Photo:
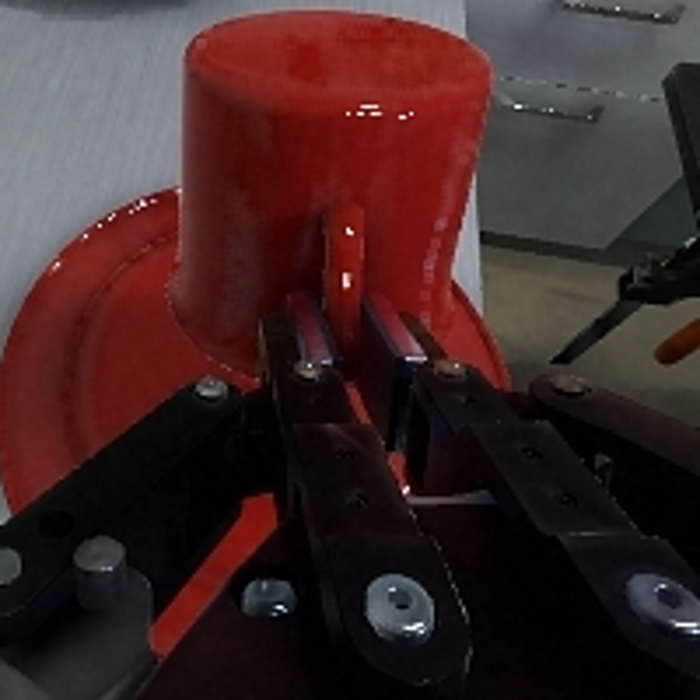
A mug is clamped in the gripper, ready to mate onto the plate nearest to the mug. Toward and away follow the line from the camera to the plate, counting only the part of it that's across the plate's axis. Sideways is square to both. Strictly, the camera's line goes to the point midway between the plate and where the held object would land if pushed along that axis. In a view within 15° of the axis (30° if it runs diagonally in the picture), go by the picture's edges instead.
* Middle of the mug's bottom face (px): (306, 294)
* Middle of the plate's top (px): (262, 373)
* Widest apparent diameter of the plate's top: 305 px
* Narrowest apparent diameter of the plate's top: 280 px
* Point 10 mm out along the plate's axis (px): (264, 365)
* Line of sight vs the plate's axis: 23°
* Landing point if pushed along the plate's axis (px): (263, 399)
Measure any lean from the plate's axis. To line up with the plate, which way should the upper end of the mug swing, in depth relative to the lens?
Toward the lens
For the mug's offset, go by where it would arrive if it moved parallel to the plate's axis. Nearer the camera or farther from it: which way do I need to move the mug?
Farther from it.
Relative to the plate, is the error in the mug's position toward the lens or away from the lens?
Toward the lens
